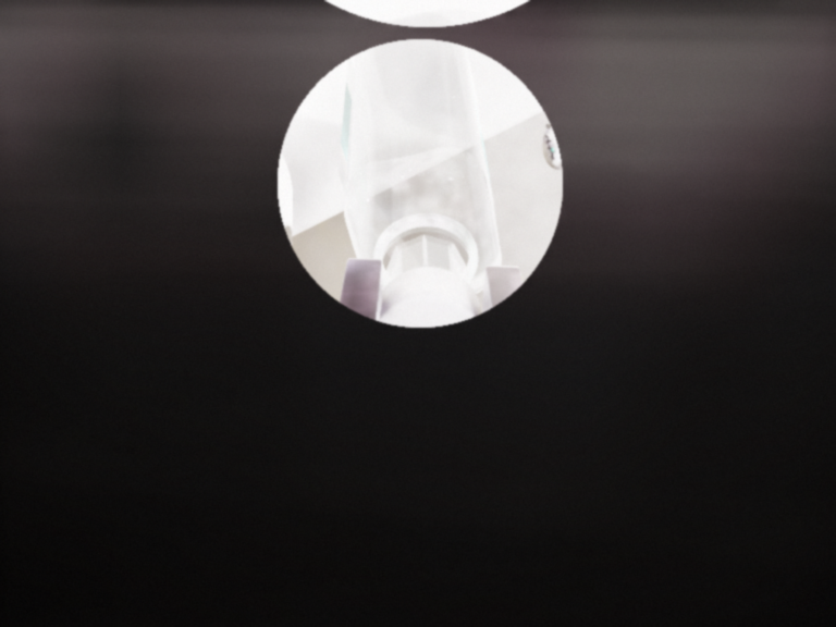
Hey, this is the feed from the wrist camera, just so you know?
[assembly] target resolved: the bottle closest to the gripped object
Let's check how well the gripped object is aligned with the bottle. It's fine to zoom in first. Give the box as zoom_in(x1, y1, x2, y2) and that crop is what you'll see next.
zoom_in(360, 240, 520, 400)
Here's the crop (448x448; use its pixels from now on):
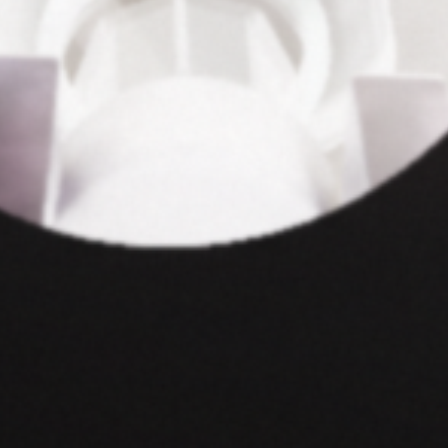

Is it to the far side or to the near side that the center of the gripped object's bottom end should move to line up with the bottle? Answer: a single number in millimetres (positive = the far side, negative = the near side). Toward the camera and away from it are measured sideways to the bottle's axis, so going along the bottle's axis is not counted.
0.4

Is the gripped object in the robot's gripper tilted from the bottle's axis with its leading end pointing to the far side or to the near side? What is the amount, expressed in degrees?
far side, 19 degrees

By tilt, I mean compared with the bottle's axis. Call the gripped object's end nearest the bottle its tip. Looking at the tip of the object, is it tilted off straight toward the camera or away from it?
Away

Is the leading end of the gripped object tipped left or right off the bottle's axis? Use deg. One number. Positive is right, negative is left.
0

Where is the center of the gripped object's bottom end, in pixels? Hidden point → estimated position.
(189, 220)

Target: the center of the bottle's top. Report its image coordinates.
(188, 158)

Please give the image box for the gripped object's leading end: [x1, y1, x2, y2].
[37, 75, 340, 358]

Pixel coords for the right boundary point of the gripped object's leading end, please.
(340, 212)

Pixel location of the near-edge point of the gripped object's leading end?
(181, 75)

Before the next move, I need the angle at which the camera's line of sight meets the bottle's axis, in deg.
38 degrees

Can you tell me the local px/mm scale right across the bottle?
12.7

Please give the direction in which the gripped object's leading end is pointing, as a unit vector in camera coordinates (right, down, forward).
[0.00, -0.35, 0.94]

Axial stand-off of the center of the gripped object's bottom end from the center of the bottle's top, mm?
8.0 mm

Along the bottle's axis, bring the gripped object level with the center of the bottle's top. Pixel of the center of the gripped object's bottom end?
(185, 155)
